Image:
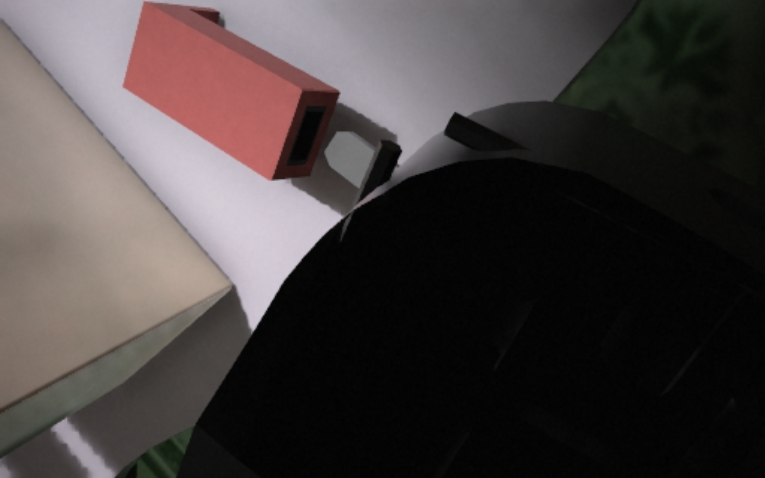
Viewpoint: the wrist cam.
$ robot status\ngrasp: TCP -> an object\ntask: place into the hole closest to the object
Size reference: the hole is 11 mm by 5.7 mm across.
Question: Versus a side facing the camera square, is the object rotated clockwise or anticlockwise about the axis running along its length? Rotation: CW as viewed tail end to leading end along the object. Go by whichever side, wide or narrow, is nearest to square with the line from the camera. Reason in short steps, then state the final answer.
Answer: Across its leading end, its midline runs from [324, 155] to [339, 127]
Square to the camera, that would run from [322, 155] to [342, 128]
So it's rolled about 18° anticlockwise
Answer: Anticlockwise
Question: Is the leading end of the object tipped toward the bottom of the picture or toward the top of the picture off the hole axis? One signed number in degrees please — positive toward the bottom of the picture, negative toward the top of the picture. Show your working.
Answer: Leading end at [332, 141]
10 mm back along its center line: [369, 169]
If it were straight, that would be at [370, 164]
The difference has a component of 5.4 px toward the bottom of the picture
At about 5.13 px/mm, that's 5.4 / 5.13 = 1.1 mm
Its tail end leans asin(1.1 / 10) = 6° that way, so its leading end points toward the top of the picture
Answer: -6
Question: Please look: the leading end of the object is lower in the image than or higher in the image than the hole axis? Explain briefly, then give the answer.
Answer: Leading end at [332, 141], hole at [306, 136]
Gap along the axis ≈ 5.9 mm
Pushed straight in, it lands at [310, 129]
Its miss has a component of 8.1 px toward the top of the picture
Scale that way ≈ 4.92 px/mm
Offset = 8.1 / 4.92 = 1.6 mm
Answer: Higher
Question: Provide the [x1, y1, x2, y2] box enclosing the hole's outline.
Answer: [289, 111, 323, 161]
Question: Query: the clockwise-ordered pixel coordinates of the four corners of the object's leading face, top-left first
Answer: [337, 127], [342, 127], [327, 155], [321, 155]
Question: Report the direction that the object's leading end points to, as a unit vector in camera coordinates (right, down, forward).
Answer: [-0.75, -0.59, 0.31]
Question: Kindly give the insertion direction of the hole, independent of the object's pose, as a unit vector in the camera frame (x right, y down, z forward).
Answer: [-0.78, -0.49, 0.39]
